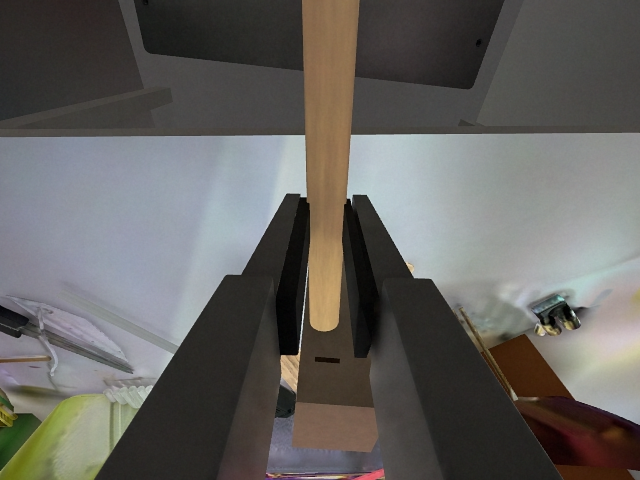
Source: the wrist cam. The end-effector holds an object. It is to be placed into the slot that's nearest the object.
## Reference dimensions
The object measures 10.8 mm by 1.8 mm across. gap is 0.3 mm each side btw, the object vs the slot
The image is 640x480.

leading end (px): [323, 330]
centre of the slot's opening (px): [327, 360]
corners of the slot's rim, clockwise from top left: [314, 356], [339, 358], [340, 363], [314, 361]
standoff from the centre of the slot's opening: 26 mm
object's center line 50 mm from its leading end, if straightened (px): [341, 218]
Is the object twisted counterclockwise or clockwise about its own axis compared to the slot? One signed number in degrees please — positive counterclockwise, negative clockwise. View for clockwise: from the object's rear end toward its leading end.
0
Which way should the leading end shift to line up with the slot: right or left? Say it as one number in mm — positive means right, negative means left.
4
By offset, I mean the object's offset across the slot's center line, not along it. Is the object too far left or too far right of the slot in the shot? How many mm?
Left, 4 mm
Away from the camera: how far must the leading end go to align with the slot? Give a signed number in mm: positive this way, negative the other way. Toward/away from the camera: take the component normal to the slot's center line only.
5
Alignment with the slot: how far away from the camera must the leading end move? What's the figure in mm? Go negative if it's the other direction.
5
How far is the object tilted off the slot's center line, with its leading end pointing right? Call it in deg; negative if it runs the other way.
5
